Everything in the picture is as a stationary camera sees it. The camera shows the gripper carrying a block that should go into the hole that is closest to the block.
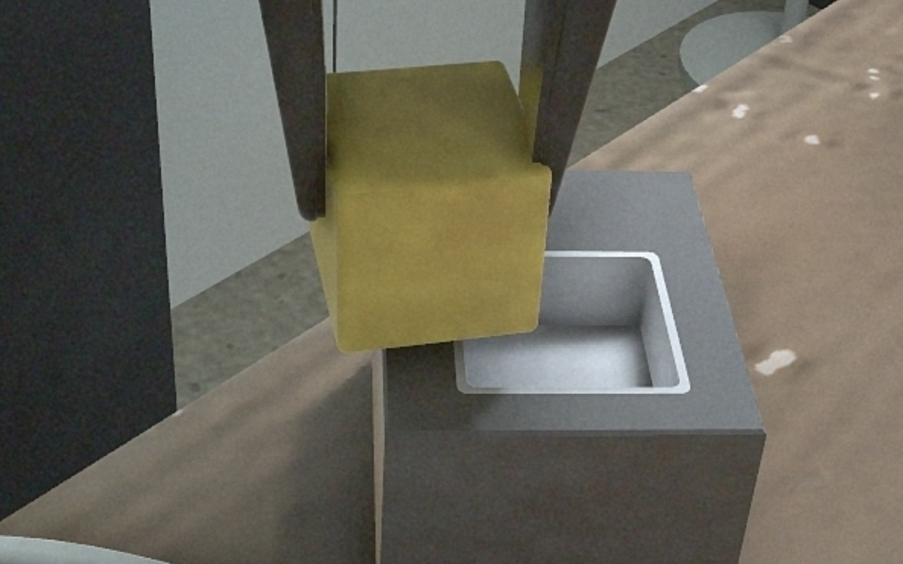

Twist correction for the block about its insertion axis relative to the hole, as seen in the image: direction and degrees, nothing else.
clockwise 9.2°
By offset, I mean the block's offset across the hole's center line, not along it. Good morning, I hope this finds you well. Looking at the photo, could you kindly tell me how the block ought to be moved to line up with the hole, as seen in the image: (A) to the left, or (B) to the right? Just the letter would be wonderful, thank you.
B
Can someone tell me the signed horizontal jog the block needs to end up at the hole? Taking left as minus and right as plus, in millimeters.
+18.8 mm
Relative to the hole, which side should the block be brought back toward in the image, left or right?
Right
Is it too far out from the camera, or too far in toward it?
Too far in toward the camera, 1.0 mm.
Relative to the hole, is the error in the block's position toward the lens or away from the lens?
Toward the lens
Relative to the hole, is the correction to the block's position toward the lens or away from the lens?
Away from the lens
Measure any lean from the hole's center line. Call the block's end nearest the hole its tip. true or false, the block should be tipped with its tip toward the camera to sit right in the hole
true
